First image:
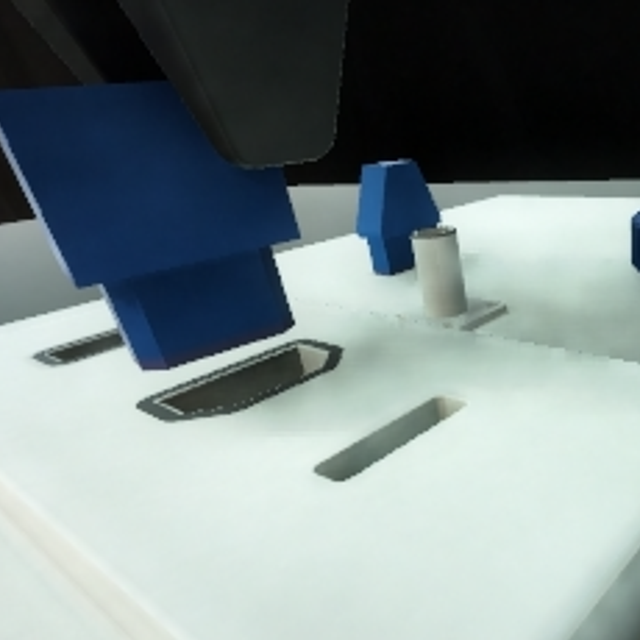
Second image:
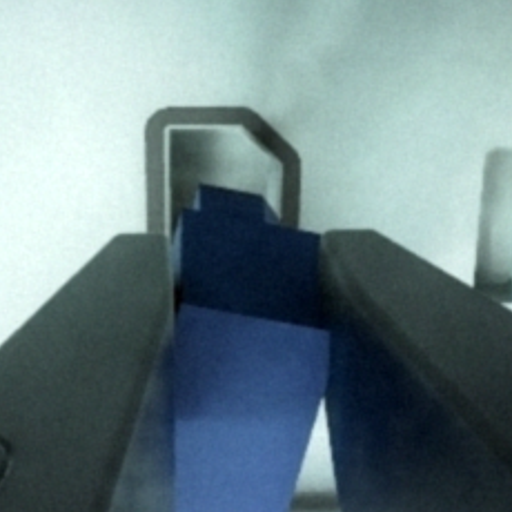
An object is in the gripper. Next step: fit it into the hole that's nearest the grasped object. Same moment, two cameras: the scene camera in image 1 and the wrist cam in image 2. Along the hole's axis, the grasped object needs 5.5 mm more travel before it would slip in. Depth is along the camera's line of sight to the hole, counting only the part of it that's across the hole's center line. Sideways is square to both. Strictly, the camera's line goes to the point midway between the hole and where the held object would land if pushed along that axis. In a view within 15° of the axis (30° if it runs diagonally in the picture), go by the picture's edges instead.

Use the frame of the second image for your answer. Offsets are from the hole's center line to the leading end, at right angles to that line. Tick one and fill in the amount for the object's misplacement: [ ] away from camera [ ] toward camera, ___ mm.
Away from camera, 2.6 mm
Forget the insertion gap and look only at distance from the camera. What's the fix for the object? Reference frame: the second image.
Move it toward the camera.
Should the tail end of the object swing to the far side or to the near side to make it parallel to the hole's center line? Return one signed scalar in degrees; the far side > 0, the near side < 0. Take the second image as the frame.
-1
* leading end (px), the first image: [219, 342]
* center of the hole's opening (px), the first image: [255, 377]
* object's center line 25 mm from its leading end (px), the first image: [127, 102]
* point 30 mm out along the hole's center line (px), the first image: [164, 105]
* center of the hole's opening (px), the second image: [222, 218]
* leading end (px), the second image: [222, 269]
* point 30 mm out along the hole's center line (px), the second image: [235, 389]
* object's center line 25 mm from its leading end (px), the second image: [229, 425]
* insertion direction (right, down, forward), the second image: [0.03, -0.41, 0.91]
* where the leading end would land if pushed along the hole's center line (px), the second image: [220, 243]
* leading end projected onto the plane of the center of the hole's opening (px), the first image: [234, 385]
